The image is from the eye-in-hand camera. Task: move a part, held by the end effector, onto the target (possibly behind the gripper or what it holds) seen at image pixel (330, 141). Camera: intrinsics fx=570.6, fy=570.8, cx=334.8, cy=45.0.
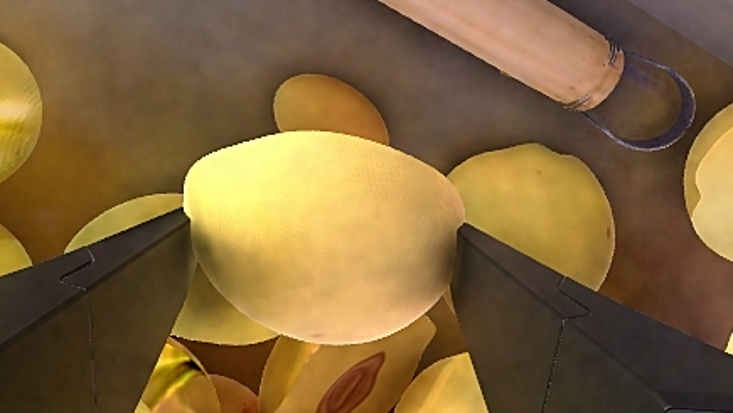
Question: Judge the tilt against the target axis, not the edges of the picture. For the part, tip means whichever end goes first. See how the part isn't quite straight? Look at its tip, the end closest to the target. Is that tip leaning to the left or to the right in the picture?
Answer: Right

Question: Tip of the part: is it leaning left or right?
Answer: Right.

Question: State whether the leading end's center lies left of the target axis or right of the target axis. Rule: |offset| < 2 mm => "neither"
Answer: neither

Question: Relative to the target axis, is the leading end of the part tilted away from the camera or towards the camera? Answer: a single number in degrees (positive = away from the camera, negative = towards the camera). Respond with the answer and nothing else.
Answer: -33

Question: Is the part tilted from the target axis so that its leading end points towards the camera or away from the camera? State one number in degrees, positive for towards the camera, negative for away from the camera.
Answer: 33

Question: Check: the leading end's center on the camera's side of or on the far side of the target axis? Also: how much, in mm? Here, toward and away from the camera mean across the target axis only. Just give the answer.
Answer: far side, 3.1 mm
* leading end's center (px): [327, 208]
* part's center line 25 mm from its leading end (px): [325, 316]
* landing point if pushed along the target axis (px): [327, 151]
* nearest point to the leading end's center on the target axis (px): [331, 196]
